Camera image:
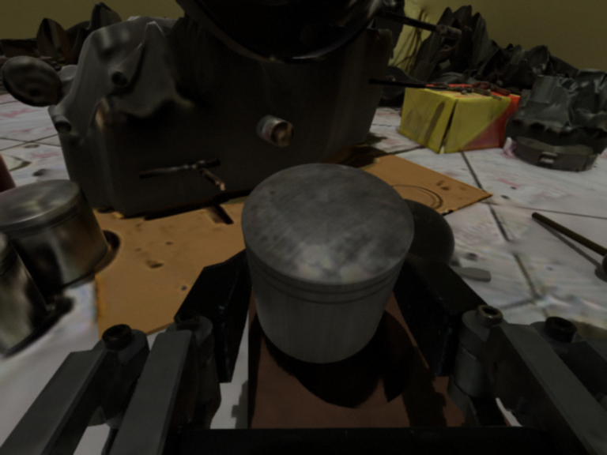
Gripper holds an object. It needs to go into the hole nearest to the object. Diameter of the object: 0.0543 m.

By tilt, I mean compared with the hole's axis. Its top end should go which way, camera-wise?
Away from the camera.
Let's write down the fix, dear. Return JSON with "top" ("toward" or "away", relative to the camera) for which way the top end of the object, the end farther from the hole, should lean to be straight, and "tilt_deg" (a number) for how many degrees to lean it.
{"top": "away", "tilt_deg": 14}
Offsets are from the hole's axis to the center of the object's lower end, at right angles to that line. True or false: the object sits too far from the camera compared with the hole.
True
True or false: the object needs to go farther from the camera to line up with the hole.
False
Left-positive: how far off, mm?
15.1 mm
